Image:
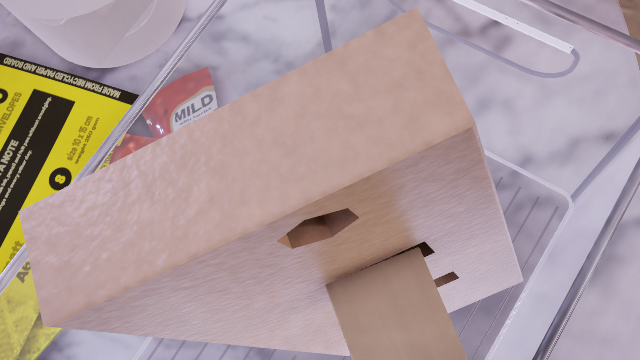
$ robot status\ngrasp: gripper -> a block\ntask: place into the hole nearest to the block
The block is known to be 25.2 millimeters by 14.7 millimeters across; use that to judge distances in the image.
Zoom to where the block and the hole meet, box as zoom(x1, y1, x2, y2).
zoom(250, 130, 480, 360)
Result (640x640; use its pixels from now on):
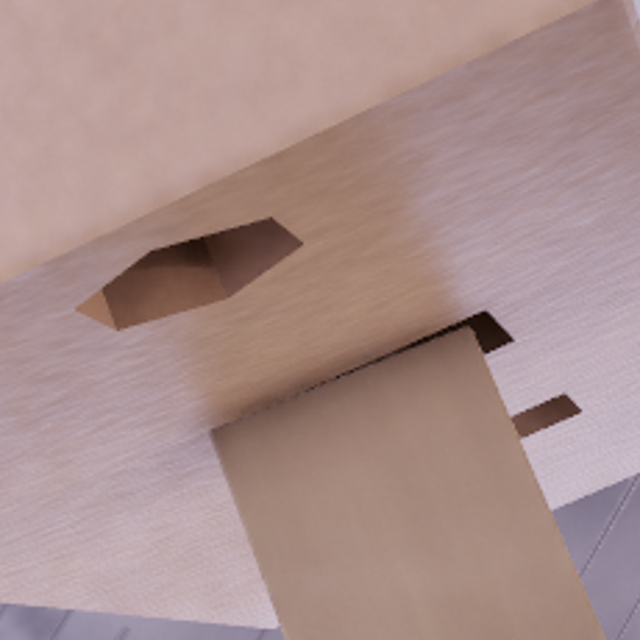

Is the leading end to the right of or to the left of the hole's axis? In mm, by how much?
Left, 2.0 mm

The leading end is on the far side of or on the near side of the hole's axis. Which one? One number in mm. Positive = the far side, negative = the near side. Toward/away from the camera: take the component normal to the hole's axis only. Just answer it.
-4.5

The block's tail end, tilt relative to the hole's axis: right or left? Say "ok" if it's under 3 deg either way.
ok

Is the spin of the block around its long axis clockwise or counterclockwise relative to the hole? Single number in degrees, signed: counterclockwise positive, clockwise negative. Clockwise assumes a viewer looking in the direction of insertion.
-8

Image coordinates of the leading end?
(346,393)

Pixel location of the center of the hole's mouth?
(366,386)

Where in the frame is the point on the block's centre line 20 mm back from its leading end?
(429,600)

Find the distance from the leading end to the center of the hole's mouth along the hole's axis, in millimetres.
0.9 mm

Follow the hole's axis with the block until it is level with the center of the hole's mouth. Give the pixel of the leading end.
(342,384)
